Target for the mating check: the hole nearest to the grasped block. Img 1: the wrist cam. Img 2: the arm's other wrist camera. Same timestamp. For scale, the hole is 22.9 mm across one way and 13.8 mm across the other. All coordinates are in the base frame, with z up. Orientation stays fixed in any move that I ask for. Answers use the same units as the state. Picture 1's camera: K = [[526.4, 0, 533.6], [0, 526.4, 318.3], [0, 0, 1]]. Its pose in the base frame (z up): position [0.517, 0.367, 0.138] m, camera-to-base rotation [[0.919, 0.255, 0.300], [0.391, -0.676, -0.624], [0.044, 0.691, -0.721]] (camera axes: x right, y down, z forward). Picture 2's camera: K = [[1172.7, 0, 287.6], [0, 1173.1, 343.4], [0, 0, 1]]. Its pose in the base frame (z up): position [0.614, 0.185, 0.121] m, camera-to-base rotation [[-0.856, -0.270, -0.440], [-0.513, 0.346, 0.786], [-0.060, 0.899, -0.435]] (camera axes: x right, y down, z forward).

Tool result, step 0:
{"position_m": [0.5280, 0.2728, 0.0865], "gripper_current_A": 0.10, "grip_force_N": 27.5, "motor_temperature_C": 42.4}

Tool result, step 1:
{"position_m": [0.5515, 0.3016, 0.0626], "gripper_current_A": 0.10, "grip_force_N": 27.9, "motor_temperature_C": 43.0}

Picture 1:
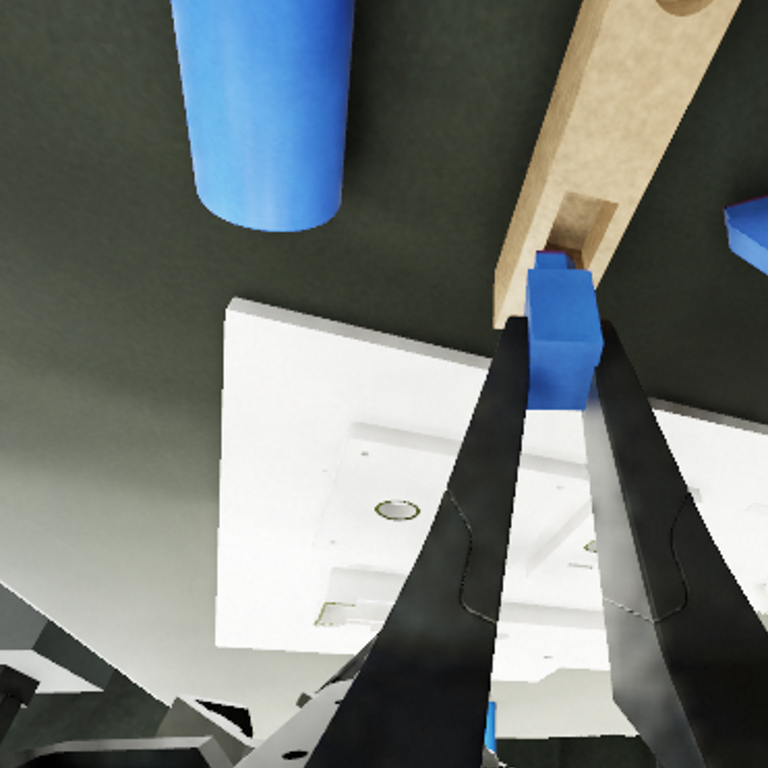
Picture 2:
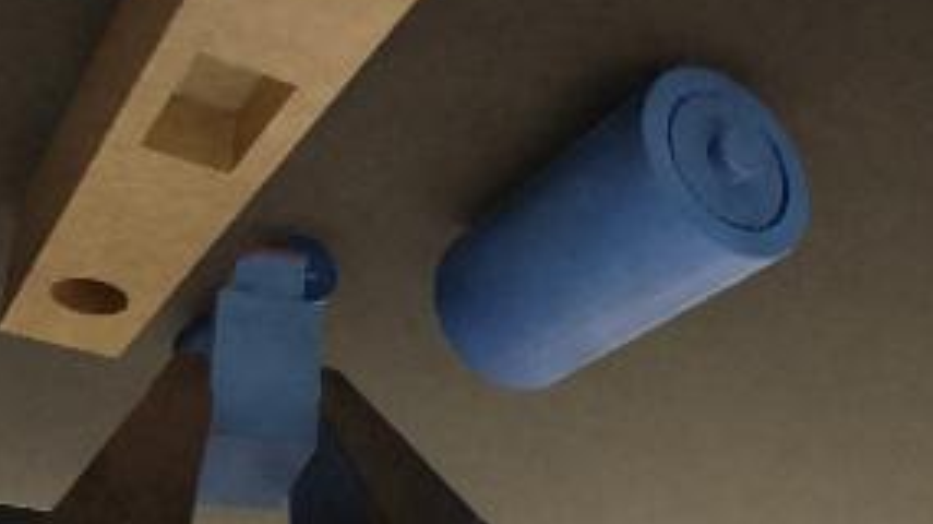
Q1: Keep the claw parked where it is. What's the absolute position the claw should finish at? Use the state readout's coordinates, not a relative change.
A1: [0.5515, 0.3016, 0.0626]
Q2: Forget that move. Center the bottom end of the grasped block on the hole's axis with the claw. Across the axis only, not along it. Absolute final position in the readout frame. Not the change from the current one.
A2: [0.5604, 0.3014, 0.0626]
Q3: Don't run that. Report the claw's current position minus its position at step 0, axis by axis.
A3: [0.0235, 0.0288, -0.0239]
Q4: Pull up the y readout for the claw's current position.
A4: 0.3016
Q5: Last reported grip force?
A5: 27.9 N
